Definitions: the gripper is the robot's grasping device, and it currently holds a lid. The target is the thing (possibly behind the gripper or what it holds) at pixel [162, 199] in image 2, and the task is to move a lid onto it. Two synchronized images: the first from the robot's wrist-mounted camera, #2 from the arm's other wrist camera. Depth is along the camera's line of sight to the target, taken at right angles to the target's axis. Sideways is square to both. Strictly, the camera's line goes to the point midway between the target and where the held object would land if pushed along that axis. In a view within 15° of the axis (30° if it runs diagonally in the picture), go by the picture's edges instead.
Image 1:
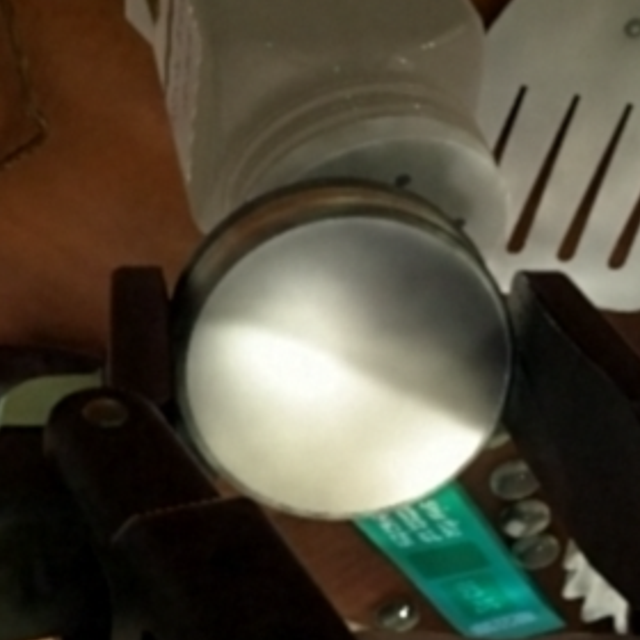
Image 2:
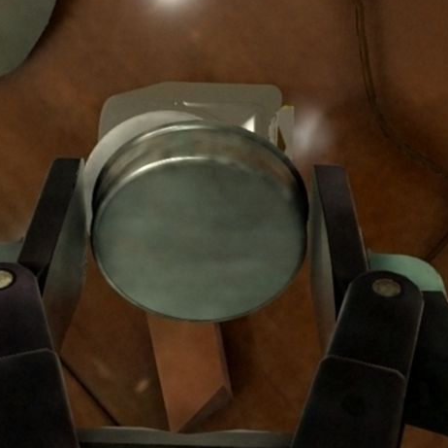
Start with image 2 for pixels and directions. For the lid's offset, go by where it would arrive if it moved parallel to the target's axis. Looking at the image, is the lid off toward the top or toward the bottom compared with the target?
It's off toward the top of the image.
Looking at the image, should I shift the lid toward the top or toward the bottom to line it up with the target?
Shift it toward the bottom of the image.
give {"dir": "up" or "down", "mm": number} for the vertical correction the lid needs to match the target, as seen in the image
{"dir": "down", "mm": 0.8}
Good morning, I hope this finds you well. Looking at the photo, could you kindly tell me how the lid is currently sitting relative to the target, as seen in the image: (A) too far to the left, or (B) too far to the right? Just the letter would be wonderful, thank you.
B
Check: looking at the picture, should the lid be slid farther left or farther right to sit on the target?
Farther left
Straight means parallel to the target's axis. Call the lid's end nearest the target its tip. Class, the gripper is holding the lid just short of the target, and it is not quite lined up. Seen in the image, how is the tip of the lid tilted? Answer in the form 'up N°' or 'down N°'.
up 27°
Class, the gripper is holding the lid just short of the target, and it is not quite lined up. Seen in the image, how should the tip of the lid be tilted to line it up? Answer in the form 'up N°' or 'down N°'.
down 27°
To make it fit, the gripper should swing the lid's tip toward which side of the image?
Right
